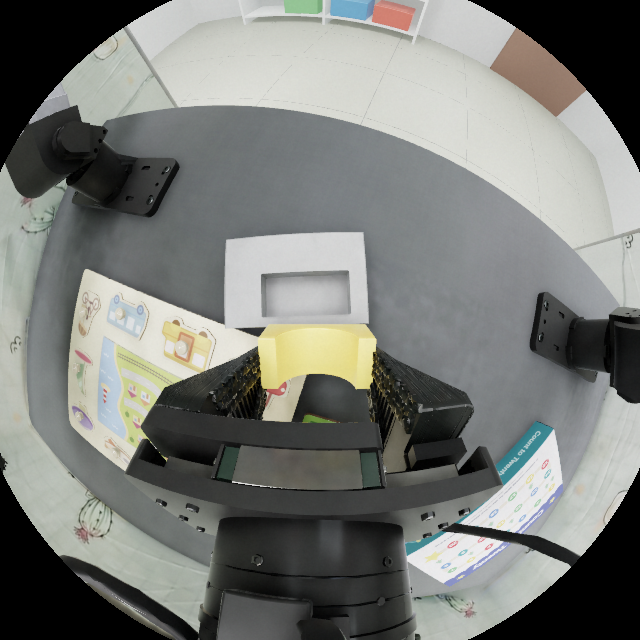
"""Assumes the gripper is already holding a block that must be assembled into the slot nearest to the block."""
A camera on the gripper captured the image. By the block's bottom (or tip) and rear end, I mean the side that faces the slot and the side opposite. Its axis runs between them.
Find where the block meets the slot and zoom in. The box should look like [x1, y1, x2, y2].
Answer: [180, 230, 450, 500]
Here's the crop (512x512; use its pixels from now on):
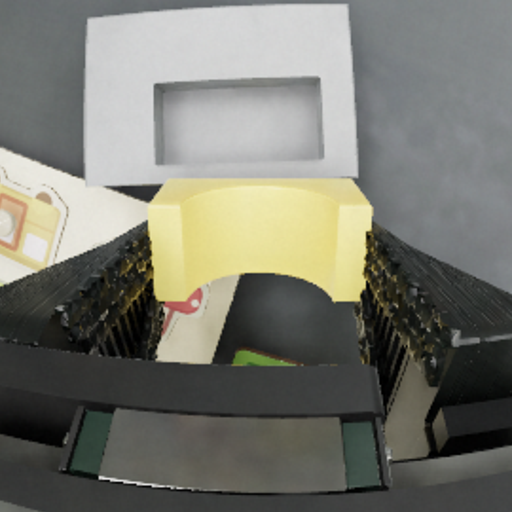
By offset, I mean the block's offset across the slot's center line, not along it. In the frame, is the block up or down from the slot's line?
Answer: It's down from the line in the frame.
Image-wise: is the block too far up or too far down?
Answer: Too far down
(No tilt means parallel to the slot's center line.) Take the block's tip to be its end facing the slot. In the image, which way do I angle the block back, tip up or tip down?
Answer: Tip down
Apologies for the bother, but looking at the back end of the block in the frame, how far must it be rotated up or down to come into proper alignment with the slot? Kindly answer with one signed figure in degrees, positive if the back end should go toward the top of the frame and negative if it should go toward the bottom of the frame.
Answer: +15°
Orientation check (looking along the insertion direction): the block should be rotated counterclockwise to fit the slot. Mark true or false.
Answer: True
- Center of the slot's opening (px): x=237, y=120
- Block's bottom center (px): x=259, y=221
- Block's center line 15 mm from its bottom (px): x=259, y=239
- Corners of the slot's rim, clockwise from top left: x=153, y=83, x=320, y=76, x=324, y=159, x=154, y=166
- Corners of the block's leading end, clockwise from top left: x=167, y=177, x=352, y=177, x=347, y=261, x=172, y=261
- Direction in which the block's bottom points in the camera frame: [-0.01, -0.23, 0.97]
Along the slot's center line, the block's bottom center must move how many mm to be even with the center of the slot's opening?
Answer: Can't tell exactly when looking along the axis: probably 8 to 25 mm. A side view would settle it.
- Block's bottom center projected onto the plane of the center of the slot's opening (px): x=260, y=218
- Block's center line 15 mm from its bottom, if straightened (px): x=259, y=226
